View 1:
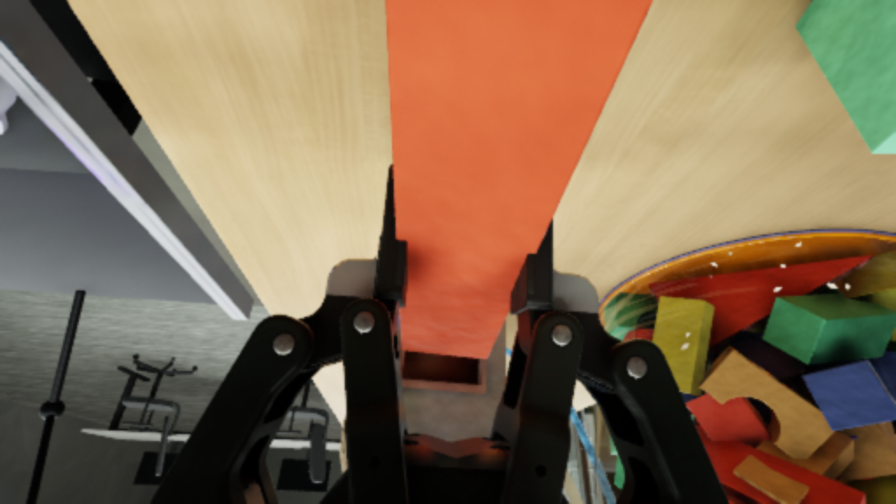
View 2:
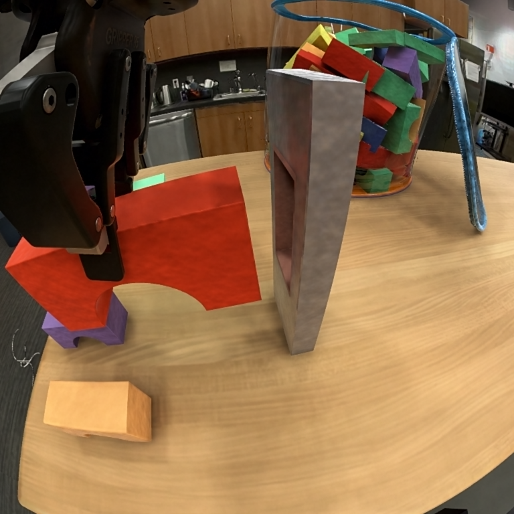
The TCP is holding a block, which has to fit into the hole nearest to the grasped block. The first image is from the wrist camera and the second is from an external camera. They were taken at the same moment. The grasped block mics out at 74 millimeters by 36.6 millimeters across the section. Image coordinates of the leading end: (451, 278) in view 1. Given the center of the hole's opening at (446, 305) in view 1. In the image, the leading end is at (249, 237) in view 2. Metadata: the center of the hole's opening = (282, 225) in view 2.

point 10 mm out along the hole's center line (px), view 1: (447, 297)
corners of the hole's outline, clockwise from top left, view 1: (416, 238), (485, 244), (481, 385), (400, 378)
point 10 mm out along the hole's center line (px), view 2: (265, 227)
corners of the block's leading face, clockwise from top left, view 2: (235, 165), (244, 201), (261, 300), (252, 259)
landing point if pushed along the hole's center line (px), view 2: (282, 232)
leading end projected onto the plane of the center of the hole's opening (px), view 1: (448, 294)

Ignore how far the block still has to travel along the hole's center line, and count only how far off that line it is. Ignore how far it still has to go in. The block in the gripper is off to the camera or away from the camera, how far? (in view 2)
Away from the camera, 4 mm.

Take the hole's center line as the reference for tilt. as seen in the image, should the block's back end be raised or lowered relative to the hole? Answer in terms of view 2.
it should be raised.

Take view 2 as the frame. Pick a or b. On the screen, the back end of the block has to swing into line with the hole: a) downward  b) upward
b

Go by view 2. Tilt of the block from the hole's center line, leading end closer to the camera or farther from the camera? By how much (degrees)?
closer, 2.4°

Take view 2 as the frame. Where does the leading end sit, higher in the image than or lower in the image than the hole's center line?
lower

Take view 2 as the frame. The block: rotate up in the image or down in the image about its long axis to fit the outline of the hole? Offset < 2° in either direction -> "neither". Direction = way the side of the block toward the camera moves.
neither
